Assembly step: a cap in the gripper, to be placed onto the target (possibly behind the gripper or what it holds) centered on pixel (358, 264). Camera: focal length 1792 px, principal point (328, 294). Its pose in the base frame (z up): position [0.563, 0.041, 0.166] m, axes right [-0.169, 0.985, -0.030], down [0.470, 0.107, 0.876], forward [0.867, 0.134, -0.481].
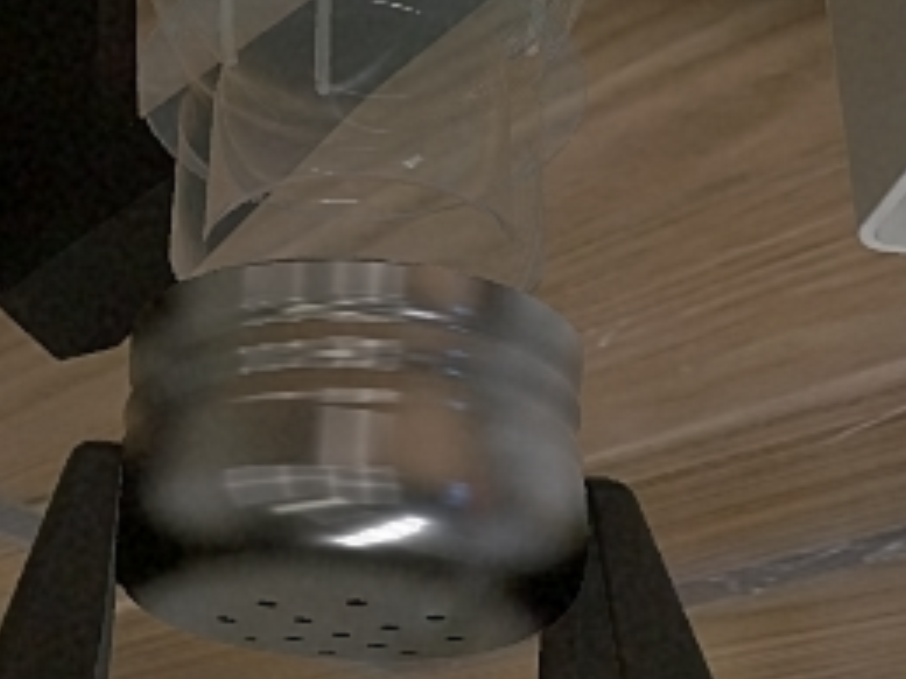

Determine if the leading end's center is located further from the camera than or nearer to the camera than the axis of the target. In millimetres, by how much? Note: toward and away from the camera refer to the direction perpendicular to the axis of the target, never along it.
nearer, 5.5 mm
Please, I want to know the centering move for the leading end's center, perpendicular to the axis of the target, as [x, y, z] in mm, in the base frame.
[5.4, 0.9, 0.0]
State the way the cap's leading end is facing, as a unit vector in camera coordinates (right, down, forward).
[0.06, -0.92, 0.39]
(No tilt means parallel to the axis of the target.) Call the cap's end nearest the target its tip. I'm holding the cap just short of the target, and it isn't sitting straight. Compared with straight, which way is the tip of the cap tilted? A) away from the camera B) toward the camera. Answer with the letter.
B
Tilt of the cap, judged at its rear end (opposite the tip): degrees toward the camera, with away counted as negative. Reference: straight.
-6°
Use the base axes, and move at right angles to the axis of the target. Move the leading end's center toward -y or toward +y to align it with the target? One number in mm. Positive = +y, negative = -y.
0.9
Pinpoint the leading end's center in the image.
(356, 349)
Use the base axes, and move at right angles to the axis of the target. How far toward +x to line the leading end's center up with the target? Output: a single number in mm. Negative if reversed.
5.4
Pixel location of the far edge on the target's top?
(356, 350)
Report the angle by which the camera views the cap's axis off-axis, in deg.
69°
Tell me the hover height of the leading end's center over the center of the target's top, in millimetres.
10.4 mm
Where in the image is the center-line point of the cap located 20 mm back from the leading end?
(342, 616)
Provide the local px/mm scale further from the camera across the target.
6.2
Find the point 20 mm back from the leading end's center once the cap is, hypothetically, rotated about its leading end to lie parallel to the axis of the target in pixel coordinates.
(350, 608)
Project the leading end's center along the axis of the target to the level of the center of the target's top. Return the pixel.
(359, 228)
